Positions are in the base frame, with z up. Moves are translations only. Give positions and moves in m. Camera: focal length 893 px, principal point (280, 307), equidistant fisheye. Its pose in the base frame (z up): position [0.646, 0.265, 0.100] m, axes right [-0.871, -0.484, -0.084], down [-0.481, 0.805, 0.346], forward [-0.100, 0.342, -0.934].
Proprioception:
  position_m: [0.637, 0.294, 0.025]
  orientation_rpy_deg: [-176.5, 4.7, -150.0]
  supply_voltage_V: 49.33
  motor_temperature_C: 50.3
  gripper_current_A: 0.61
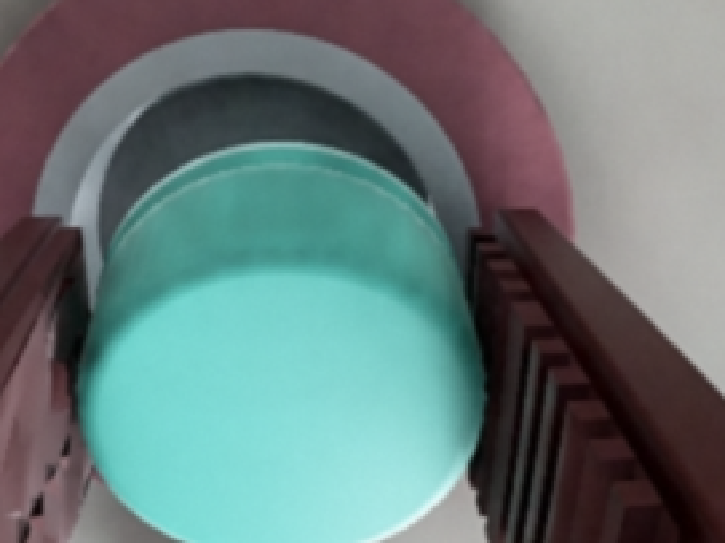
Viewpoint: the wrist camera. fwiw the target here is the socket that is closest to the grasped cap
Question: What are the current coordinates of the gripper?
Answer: [0.637, 0.294, 0.025]

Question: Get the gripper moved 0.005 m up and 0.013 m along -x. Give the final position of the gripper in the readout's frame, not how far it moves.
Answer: [0.624, 0.294, 0.030]

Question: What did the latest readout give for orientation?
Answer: [-176.5, 4.7, -150.0]
